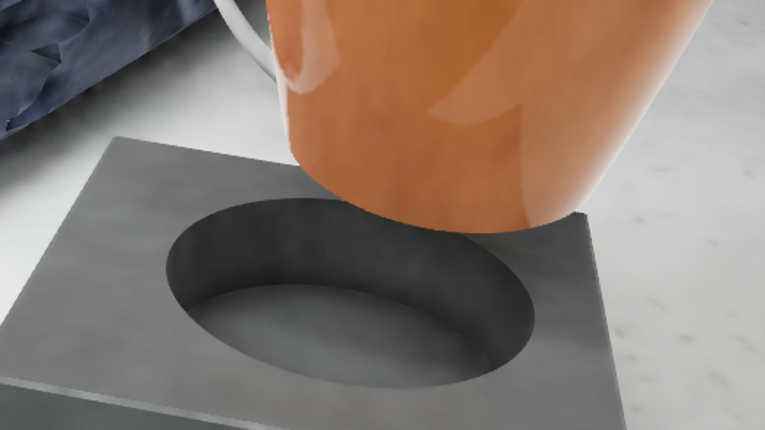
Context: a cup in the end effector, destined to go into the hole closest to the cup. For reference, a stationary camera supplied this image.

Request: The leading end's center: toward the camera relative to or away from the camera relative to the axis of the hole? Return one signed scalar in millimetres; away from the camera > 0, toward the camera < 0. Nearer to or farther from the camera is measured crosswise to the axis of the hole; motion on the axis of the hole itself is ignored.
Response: 11.7
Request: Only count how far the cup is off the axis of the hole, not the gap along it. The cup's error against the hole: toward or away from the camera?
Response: Away
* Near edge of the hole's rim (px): (325, 381)
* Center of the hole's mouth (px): (349, 282)
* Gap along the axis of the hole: 19.7 mm
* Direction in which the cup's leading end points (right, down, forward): [-0.08, 0.80, 0.60]
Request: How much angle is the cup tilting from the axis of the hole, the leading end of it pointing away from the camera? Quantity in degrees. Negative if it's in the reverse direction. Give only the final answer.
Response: 5
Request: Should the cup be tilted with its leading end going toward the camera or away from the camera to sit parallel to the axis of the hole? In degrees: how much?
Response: Toward, 5 degrees
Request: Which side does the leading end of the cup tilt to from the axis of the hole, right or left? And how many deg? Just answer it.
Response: 0 degrees
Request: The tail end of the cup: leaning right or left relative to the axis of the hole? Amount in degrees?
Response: 0 degrees
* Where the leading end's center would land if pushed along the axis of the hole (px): (415, 260)
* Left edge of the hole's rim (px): (171, 247)
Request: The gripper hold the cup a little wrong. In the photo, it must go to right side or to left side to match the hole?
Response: Left side
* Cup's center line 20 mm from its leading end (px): (463, 35)
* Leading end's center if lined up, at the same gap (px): (370, 170)
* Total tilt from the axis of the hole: 5 degrees
